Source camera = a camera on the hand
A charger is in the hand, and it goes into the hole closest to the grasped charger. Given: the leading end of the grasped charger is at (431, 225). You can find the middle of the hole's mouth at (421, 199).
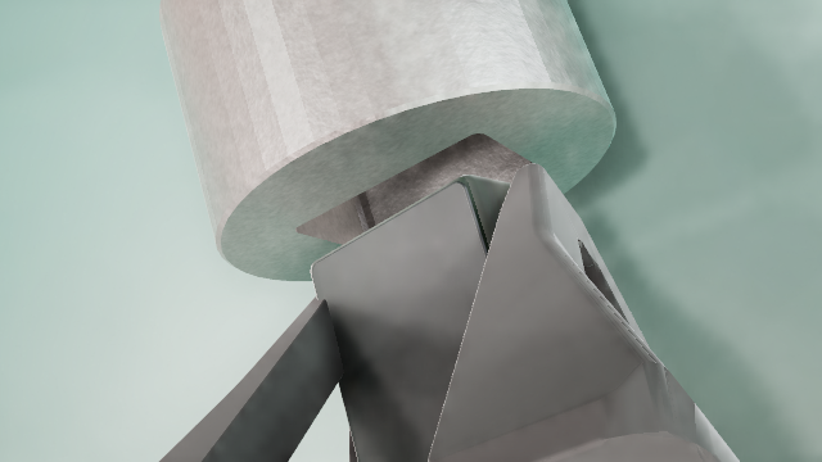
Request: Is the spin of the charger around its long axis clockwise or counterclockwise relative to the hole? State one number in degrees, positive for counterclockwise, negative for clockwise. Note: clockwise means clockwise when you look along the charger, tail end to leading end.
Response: 12
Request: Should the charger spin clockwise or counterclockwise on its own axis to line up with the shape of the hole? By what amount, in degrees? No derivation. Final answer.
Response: Clockwise, 12°
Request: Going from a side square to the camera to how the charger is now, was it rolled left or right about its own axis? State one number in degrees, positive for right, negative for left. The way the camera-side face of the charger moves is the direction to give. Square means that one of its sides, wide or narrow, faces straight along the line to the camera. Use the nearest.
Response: -35
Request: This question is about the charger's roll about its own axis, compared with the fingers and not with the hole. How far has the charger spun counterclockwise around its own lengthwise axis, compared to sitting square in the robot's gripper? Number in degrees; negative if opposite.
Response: 11
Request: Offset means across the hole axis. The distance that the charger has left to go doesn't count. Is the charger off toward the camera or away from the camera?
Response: toward the camera
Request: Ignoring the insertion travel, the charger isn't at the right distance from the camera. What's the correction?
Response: Move it farther from the camera.
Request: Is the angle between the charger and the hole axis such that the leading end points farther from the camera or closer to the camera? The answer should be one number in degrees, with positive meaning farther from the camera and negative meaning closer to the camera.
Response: 0
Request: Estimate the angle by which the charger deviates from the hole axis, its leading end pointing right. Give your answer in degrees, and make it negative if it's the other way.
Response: 2
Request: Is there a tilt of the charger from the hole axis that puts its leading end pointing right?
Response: Yes
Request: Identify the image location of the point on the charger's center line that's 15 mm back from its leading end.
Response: (458, 315)
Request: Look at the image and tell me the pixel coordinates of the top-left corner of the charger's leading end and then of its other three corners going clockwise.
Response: (303, 262), (464, 167), (558, 189), (405, 270)
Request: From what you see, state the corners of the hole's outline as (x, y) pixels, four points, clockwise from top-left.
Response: (290, 230), (479, 130), (544, 169), (375, 253)
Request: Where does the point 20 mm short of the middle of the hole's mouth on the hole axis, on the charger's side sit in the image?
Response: (460, 314)
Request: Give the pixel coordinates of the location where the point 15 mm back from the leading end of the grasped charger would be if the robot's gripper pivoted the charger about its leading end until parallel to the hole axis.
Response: (461, 314)
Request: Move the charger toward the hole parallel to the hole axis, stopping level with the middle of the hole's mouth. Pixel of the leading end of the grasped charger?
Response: (420, 193)
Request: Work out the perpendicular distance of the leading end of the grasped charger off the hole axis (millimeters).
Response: 2.6 mm
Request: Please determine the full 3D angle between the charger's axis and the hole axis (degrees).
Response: 2°
